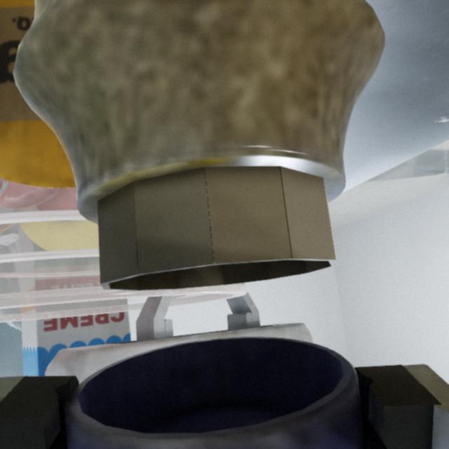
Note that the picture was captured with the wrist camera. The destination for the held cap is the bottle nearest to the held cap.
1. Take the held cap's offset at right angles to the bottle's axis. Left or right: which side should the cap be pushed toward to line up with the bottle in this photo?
right
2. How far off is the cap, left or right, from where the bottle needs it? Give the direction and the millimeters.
3.6 mm left
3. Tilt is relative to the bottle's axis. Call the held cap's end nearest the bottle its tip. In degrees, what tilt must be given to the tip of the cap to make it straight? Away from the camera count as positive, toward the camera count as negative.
+11°
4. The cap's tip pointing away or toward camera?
toward
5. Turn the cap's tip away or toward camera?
away
